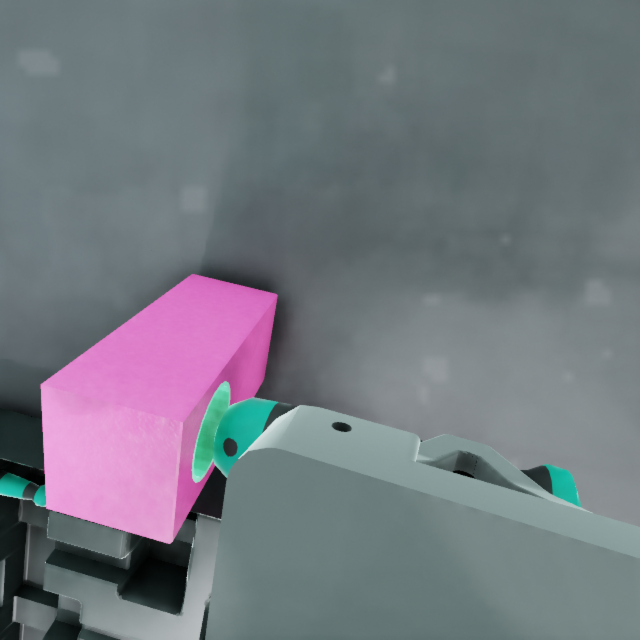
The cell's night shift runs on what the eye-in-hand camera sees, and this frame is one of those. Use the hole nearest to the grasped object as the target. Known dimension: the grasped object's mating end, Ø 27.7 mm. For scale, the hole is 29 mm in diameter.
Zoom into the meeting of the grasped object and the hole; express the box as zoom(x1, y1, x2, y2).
zoom(110, 360, 280, 530)
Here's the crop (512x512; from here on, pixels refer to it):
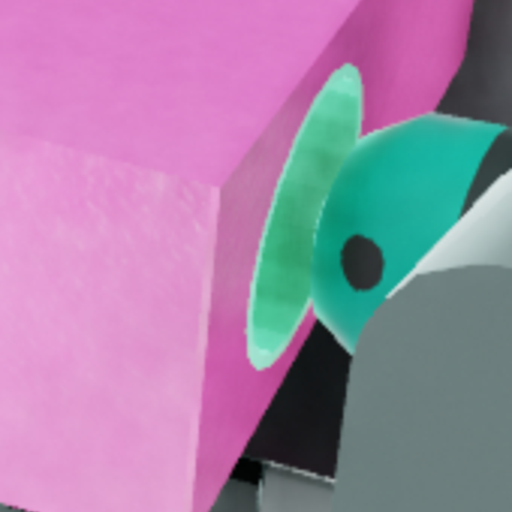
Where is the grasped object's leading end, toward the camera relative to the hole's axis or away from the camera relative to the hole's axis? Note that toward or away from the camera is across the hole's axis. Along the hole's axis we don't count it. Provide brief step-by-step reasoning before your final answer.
Leading end at (332, 221), hole at (309, 213)
Gap along the axis ≈ 2.1 mm
Pushed straight in, it lands at (314, 216)
Its miss has a component of 5.5 px away from the camera
Scale that way ≈ 2.17 px/mm
Offset = 5.5 / 2.17 = 2.5 mm
So: Away
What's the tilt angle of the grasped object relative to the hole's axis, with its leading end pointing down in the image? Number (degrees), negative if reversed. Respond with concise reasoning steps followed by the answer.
Leading end at (332, 221)
10 mm back along its center line: (421, 243)
If it were straight, that would be at (423, 245)
The difference has a component of 1.4 px up in the image
At about 9.85 px/mm, that's 1.4 / 9.85 = 0.1 mm
Its back end leans asin(0.1 / 10) = 1° that way, so its leading end points down in the image
So: +1
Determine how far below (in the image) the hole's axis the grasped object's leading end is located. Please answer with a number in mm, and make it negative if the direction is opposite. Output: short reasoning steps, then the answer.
Leading end at (332, 221), hole at (309, 213)
Gap along the axis ≈ 2.1 mm
Pushed straight in, it lands at (314, 216)
Its miss has a component of 1.0 px down in the image
Scale that way ≈ 9.84 px/mm
Offset = 1.0 / 9.84 = 0.1 mm
So: +0.1
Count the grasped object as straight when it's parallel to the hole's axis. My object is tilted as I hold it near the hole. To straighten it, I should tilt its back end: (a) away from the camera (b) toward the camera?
a
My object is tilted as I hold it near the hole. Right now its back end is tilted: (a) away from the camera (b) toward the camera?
b
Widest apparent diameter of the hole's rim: 287 px
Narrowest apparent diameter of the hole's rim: 64 px
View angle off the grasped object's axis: 72°
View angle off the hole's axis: 77°
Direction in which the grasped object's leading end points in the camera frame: [-0.97, -0.19, 0.18]
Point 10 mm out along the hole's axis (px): (400, 238)
